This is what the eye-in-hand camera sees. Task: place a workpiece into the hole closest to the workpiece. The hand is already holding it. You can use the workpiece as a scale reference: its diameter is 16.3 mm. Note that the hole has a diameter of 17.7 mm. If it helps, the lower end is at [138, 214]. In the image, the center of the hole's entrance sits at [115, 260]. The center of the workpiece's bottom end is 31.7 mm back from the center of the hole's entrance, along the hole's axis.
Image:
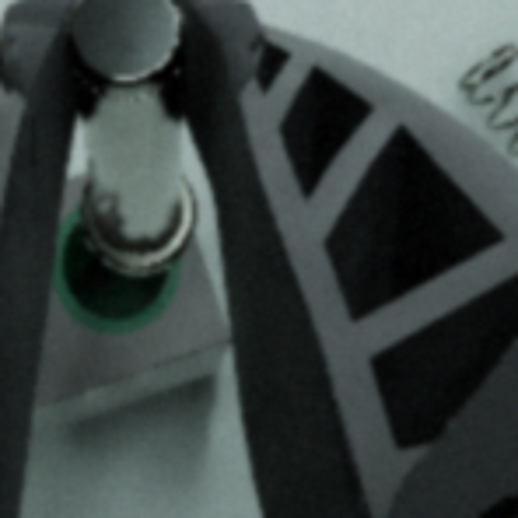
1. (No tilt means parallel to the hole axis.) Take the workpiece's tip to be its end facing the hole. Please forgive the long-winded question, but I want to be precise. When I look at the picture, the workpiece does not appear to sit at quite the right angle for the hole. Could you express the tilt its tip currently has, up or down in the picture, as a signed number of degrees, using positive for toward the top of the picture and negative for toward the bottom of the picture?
-4°
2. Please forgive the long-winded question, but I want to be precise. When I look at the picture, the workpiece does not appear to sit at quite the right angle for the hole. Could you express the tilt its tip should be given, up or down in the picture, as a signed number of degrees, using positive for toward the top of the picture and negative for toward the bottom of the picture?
+4°
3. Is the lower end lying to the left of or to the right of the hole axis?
Right
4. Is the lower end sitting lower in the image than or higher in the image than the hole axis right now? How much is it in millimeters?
Lower, 0.1 mm
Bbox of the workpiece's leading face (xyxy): [81, 156, 196, 276]
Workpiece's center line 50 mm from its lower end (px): [128, 64]
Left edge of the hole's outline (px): [61, 261]
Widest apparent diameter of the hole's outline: 115 px
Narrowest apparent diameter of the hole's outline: 106 px
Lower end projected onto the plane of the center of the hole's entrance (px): [141, 261]
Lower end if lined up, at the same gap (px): [108, 213]
